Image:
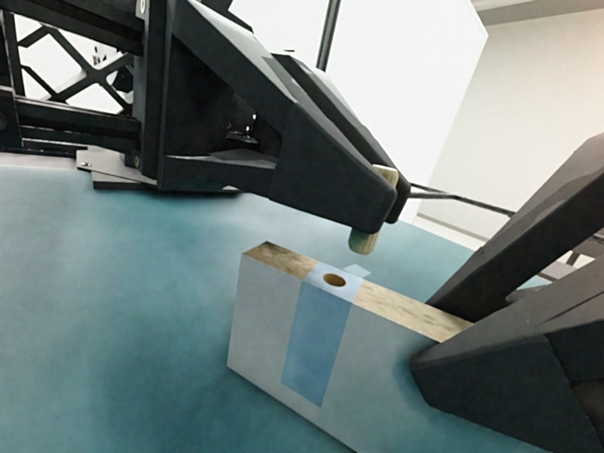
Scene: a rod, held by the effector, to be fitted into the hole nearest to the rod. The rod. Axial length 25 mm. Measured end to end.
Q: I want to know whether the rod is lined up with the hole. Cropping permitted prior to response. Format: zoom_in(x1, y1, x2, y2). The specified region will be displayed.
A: zoom_in(220, 160, 420, 360)
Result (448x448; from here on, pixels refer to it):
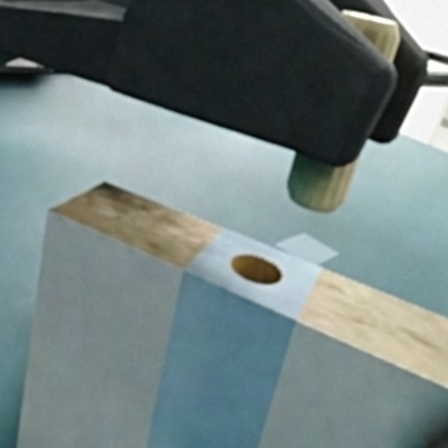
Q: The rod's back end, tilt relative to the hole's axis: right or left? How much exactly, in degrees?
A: Left, 1 deg
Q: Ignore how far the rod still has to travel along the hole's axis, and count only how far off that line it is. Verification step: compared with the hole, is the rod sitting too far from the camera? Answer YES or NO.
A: NO
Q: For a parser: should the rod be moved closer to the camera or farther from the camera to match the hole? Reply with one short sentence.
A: It should be moved farther from the camera.
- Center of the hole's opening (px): (256, 269)
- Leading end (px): (312, 202)
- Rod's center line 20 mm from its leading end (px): (357, 56)
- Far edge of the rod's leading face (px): (314, 191)
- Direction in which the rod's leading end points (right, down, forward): [-0.20, 0.92, 0.33]
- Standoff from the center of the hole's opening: 13.7 mm
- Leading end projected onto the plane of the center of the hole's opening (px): (284, 286)
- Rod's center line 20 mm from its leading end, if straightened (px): (359, 57)
